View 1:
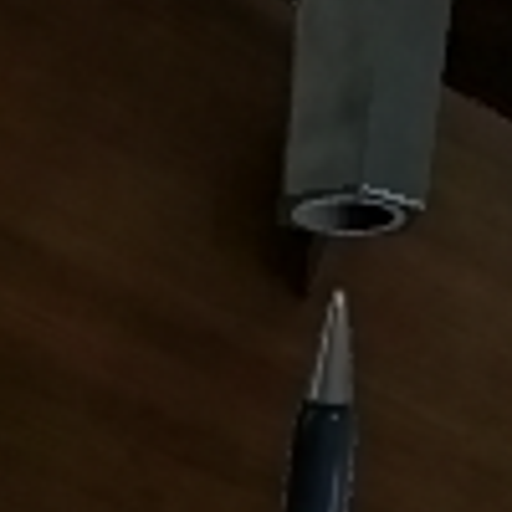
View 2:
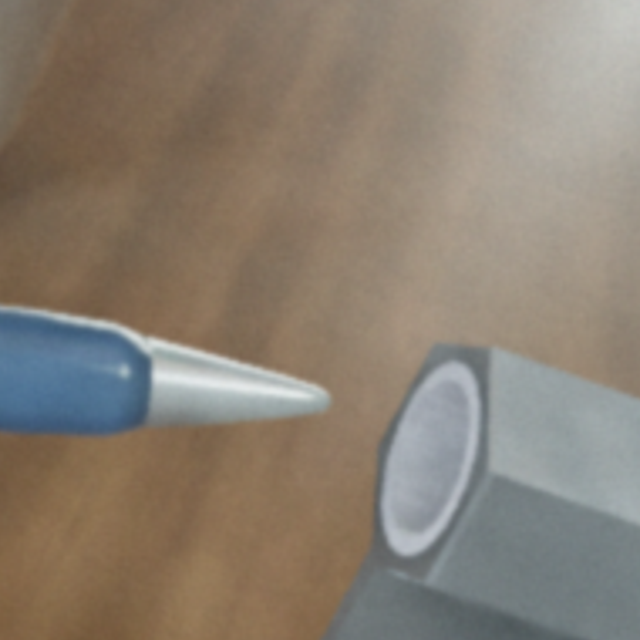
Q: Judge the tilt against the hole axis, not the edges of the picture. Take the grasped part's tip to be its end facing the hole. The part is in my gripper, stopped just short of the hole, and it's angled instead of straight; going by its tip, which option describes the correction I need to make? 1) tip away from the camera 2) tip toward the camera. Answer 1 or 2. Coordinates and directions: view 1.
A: 1

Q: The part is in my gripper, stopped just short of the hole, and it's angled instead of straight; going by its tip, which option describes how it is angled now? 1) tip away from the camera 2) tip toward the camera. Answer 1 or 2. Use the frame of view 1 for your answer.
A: 2

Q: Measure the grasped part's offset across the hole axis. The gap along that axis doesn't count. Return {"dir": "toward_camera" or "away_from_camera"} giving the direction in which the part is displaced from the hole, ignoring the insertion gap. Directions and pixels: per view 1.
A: {"dir": "toward_camera"}

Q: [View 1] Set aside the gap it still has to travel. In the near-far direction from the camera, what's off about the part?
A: It's too near the camera.

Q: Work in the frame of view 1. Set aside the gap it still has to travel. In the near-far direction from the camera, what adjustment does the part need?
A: Move it farther from the camera.
